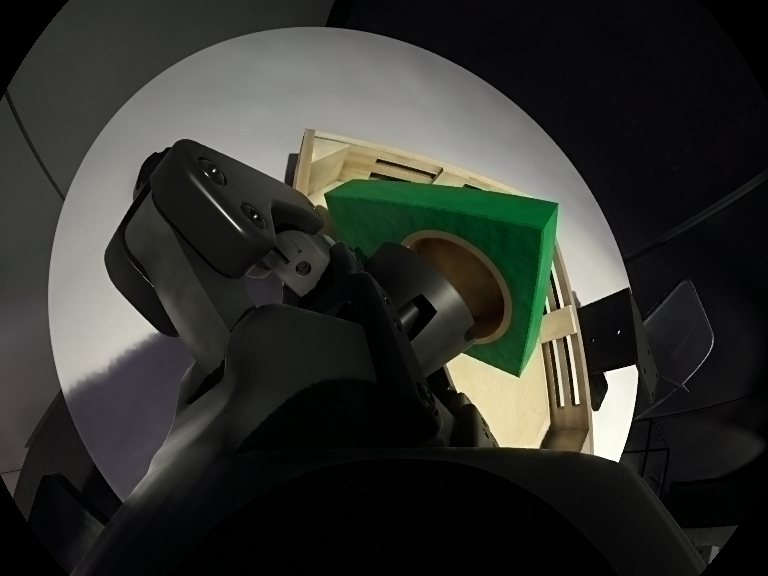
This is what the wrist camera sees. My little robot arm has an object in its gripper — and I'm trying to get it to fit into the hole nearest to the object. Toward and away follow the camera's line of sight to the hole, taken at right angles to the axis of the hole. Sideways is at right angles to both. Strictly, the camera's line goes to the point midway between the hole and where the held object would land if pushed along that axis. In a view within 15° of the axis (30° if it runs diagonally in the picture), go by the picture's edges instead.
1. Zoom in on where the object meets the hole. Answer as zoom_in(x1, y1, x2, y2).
zoom_in(340, 120, 570, 350)
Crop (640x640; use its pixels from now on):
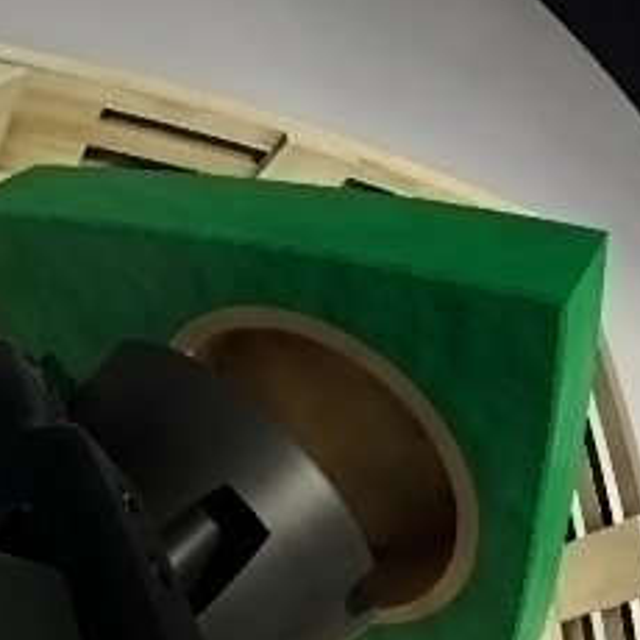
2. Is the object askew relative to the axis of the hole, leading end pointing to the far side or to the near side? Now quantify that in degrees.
14° to the near side
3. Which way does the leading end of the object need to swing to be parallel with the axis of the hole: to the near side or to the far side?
far side
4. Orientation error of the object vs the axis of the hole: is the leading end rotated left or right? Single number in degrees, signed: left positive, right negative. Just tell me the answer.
-2
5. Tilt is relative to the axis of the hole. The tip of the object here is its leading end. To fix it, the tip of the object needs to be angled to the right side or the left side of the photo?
It needs to be angled to the left side.
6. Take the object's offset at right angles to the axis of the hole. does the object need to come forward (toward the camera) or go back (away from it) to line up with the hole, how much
back, 7.5 mm
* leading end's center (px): x=229, y=495
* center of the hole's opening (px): x=301, y=480
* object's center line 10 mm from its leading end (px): x=187, y=535
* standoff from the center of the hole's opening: 19.0 mm
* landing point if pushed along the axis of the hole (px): x=290, y=433
